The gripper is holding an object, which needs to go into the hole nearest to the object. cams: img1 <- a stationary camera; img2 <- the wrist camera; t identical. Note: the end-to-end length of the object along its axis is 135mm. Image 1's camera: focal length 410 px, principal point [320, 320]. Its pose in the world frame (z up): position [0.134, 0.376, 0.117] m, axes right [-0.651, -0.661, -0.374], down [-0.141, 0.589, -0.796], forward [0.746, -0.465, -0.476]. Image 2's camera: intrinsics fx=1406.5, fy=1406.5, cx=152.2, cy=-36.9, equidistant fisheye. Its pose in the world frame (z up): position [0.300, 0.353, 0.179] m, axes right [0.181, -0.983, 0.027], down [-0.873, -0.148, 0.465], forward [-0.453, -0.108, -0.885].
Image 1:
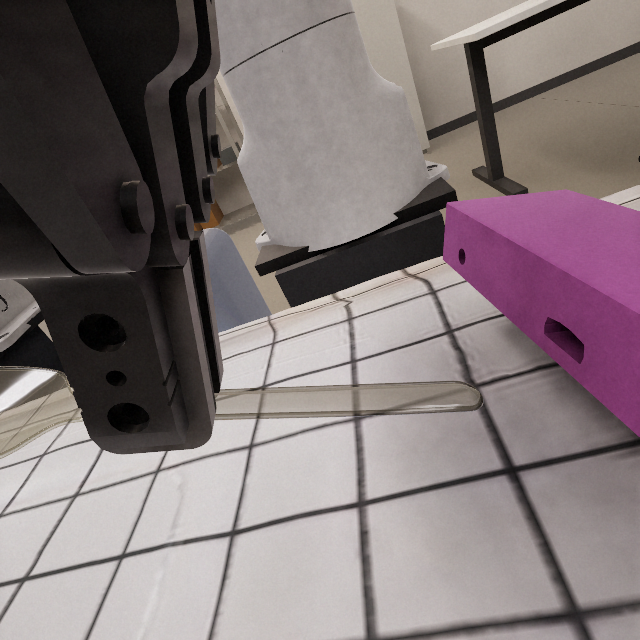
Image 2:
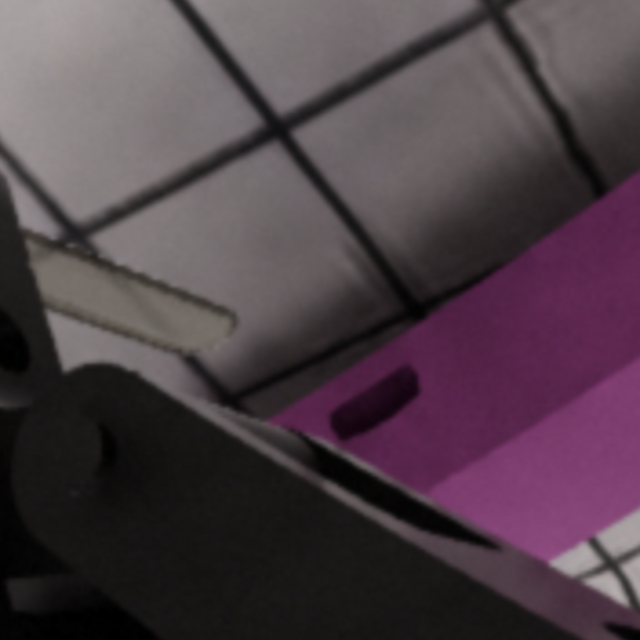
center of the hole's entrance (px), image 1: [563, 337]
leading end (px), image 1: [481, 394]
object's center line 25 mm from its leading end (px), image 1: [374, 399]
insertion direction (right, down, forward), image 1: [0.99, -0.12, 0.07]
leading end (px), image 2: [222, 340]
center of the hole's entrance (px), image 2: [375, 405]
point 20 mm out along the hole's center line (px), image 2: [294, 367]
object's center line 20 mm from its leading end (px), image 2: [129, 305]
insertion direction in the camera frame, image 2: [0.63, 0.48, 0.61]
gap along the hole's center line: 22.9 mm
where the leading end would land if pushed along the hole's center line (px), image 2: [319, 386]
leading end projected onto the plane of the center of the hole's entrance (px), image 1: [575, 380]

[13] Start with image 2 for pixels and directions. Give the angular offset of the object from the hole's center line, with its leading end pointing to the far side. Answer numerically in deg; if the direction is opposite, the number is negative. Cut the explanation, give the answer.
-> 5

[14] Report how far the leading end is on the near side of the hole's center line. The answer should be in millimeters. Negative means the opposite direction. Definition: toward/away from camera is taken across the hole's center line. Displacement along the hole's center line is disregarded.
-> -10.3
